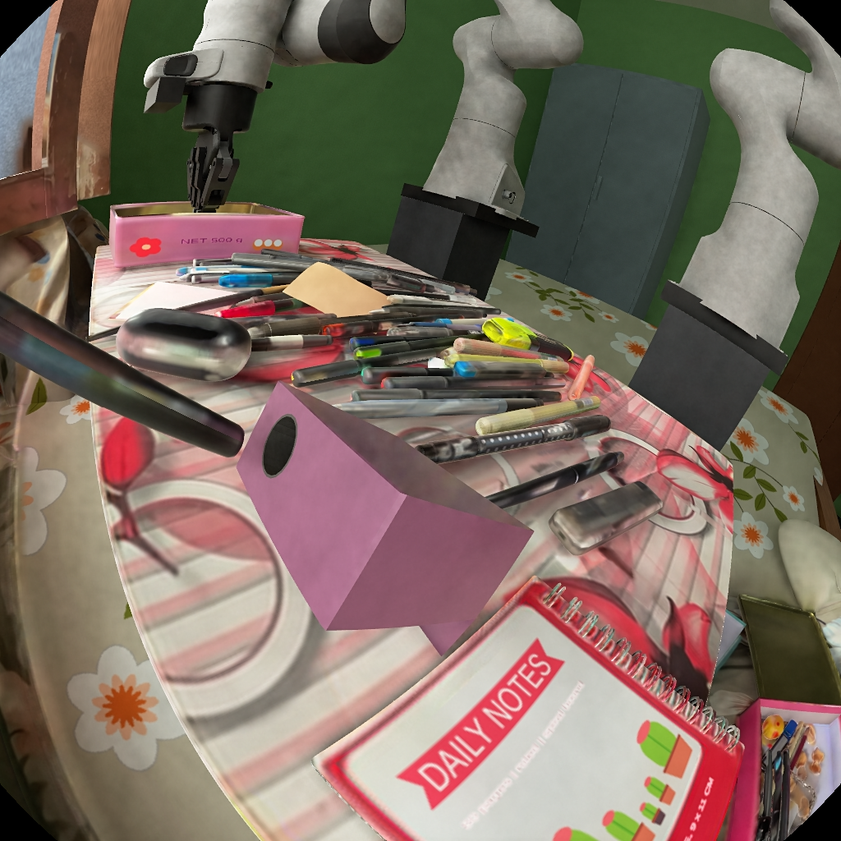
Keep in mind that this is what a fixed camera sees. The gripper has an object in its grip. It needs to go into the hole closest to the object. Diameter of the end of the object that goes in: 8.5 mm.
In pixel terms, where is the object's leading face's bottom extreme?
(232, 459)
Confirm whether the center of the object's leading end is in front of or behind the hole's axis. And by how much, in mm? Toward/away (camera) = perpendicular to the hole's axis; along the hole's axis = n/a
1.6 mm behind
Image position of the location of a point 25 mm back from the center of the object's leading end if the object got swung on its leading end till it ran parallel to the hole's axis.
(127, 400)
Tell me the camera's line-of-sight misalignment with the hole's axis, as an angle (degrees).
64
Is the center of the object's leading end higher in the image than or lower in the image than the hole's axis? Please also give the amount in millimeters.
2.6 mm lower
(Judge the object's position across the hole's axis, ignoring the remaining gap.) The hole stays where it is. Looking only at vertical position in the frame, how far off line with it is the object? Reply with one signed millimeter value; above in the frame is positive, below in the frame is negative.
-2.6 mm
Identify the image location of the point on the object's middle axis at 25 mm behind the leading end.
(130, 393)
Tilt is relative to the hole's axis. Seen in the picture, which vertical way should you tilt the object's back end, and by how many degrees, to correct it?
Down, 3°
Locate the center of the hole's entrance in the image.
(278, 445)
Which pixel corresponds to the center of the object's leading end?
(238, 443)
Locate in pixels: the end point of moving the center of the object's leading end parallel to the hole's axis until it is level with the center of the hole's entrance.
(271, 455)
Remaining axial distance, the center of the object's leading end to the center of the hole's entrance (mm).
8.3 mm
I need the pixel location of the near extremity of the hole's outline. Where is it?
(292, 450)
